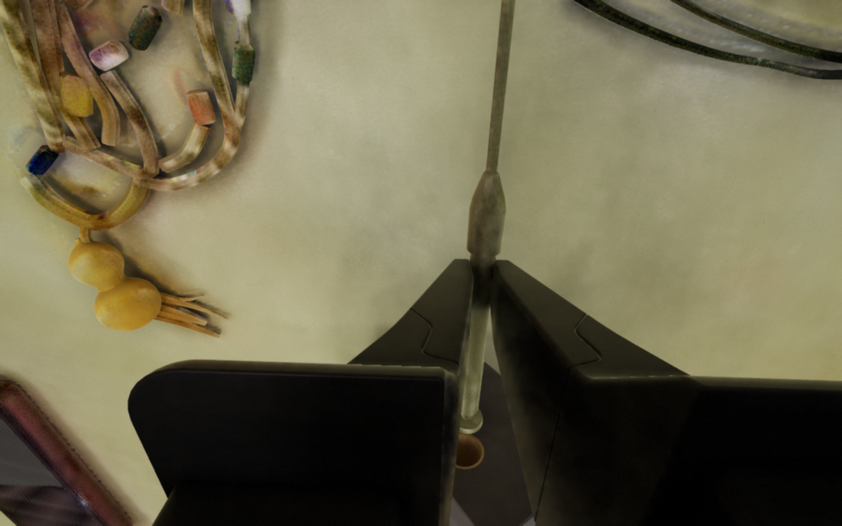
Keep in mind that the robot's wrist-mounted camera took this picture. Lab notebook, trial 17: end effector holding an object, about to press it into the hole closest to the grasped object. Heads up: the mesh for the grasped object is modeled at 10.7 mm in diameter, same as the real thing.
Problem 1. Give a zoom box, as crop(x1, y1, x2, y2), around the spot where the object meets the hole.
crop(360, 300, 570, 510)
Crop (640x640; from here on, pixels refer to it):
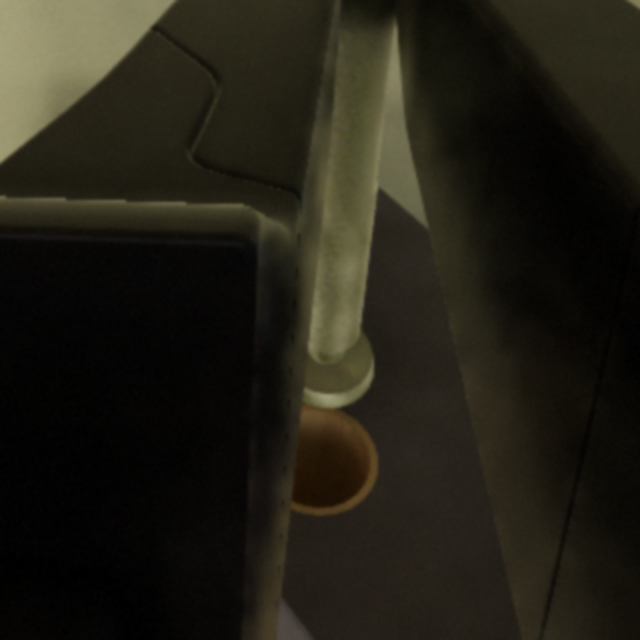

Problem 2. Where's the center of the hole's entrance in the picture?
(315, 457)

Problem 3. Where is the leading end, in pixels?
(323, 373)

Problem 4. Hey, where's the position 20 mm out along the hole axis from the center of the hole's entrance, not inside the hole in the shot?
(325, 338)

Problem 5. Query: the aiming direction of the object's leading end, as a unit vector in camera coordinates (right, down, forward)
[0.00, 0.82, 0.57]

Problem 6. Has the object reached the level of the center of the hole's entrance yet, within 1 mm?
no

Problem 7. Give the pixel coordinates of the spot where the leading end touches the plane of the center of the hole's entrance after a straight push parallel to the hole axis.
(317, 445)

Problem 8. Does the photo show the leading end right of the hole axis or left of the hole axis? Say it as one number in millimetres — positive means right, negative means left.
0.1

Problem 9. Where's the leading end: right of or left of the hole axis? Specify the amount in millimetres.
right, 0.1 mm

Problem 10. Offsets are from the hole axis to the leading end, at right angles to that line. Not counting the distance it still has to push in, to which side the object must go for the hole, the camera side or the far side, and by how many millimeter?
To the camera side, 1.5 mm.

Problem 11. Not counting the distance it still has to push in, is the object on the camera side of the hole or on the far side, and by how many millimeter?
On the far side, 1.5 mm.

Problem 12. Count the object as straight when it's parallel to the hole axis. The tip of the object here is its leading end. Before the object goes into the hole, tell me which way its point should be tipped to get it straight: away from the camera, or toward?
Toward

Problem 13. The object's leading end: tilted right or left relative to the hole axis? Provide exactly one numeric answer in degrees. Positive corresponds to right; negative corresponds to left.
0
